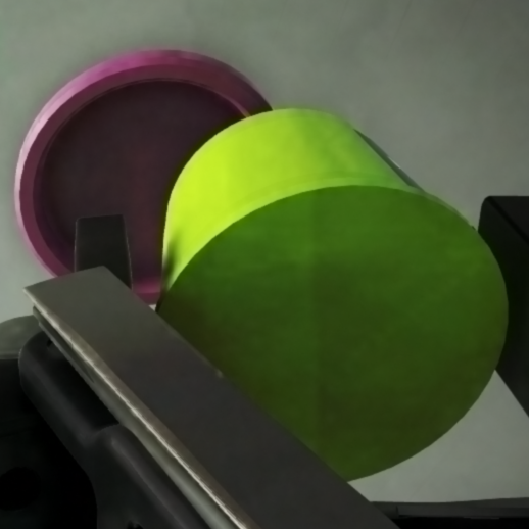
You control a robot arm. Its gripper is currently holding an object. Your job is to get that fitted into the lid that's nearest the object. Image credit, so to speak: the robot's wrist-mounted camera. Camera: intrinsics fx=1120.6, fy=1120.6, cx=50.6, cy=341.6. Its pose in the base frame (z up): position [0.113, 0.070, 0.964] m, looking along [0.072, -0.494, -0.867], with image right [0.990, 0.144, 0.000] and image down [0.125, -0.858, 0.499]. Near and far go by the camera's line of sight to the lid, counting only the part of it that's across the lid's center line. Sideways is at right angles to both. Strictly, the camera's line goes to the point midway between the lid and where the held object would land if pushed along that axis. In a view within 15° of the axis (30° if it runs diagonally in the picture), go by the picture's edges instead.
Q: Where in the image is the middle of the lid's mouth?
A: (151,190)

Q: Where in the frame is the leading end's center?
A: (276,210)

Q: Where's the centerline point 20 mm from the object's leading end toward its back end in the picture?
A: (299,258)

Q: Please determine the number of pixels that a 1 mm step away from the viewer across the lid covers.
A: 5.1

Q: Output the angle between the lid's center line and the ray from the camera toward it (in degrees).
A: 23

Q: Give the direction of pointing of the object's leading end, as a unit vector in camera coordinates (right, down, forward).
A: [0.00, -0.47, 0.88]

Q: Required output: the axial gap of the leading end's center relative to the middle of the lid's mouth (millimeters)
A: 16.7

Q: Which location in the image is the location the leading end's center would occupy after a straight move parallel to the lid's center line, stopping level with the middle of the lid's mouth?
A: (260,174)

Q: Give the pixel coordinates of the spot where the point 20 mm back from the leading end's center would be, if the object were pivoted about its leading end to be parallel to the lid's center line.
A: (299,262)

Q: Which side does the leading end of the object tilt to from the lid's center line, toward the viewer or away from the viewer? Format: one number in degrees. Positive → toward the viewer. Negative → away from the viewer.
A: -2

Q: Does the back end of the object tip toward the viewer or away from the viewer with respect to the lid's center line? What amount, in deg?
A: 2° toward

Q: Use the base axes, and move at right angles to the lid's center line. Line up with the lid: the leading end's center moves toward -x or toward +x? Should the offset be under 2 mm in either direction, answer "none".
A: -x

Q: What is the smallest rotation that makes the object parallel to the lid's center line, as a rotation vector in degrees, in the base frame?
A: [2, 0, 0]

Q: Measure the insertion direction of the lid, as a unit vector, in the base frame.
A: [0.00, 0.00, -1.00]

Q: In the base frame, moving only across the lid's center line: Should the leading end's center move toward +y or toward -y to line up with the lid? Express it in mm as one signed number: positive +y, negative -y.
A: -5.9

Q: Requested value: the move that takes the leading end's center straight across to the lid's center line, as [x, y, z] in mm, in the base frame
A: [-18.9, -5.9, 0.0]

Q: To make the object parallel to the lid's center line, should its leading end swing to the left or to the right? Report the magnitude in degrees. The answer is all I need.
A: 1° right
